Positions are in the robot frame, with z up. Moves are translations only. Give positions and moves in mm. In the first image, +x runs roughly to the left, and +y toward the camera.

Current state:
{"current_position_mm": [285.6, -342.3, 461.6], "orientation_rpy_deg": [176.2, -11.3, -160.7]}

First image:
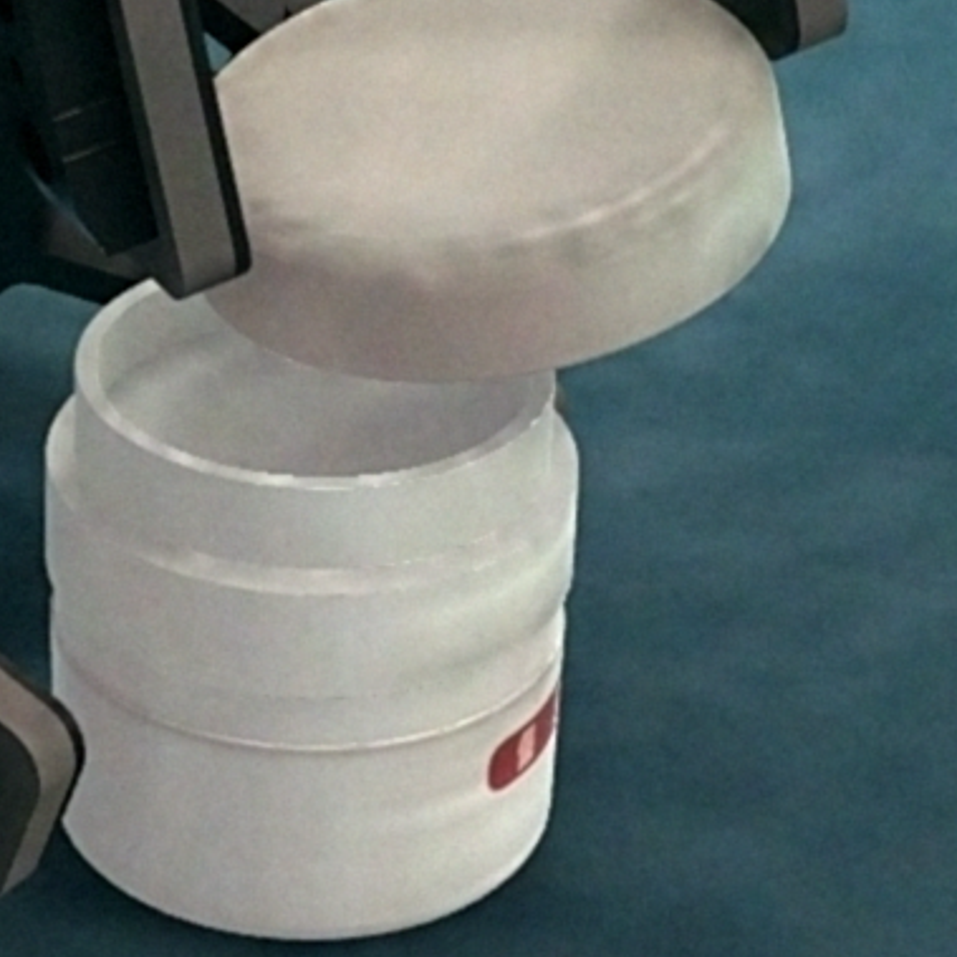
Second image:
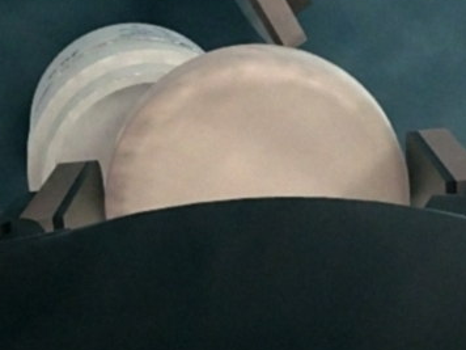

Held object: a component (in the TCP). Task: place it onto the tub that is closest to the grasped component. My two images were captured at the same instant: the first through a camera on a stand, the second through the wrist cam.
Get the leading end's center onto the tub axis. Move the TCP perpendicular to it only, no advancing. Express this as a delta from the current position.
[16.4, 5.4, 0.0]
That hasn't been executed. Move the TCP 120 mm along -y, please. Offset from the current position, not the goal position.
[0.0, -120.0, 0.0]
